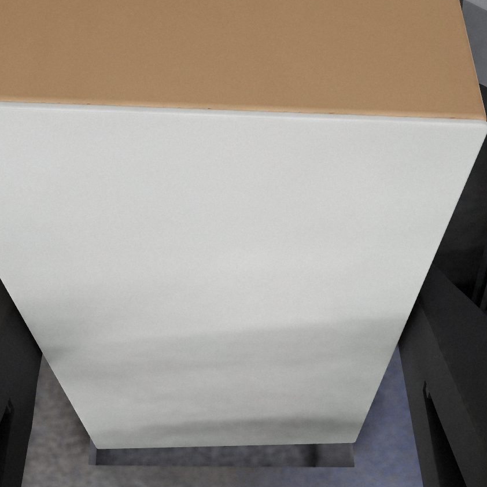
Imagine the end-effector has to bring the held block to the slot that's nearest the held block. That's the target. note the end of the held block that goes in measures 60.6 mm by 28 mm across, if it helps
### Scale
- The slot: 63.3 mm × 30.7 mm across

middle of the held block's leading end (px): (226,389)
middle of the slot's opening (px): (224,405)
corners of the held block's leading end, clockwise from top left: (104,339), (344,335), (355,443), (96,449)
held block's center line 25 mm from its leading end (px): (226,345)
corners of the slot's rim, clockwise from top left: (96,344), (343,352), (354,467), (88,465)
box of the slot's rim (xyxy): [88, 344, 354, 467]
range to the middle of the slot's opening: 18.9 cm
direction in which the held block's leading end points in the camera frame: [-0.04, 0.48, 0.88]
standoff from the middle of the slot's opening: 0.006 m
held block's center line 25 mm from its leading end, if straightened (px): (240,344)
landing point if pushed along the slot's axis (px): (223,398)

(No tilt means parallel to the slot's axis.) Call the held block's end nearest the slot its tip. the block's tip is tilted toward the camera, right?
no

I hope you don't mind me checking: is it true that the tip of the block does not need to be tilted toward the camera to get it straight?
No

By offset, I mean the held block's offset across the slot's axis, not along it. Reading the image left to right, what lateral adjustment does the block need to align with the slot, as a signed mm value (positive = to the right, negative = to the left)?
+1 mm

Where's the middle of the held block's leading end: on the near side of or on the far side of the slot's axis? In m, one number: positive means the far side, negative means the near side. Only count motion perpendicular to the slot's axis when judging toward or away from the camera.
+0.002

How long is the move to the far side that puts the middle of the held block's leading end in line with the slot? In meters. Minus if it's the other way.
-0.002

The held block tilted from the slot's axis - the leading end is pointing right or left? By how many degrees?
6.6 deg right
